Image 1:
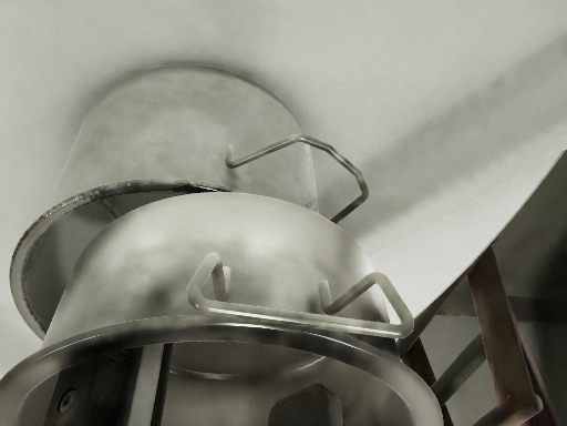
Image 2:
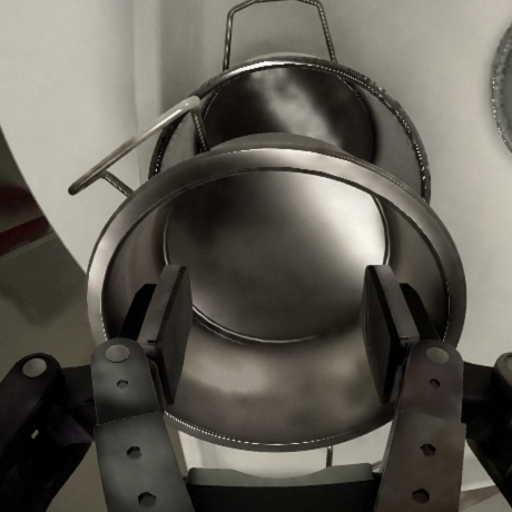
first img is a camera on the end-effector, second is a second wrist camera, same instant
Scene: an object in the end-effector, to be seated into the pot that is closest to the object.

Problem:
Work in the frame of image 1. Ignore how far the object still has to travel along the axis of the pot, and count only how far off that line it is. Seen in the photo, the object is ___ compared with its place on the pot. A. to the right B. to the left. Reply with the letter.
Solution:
A
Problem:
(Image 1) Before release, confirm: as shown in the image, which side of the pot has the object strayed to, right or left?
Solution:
Right
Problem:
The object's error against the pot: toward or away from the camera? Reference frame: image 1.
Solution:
Toward
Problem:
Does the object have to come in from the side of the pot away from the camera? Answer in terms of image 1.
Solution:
No
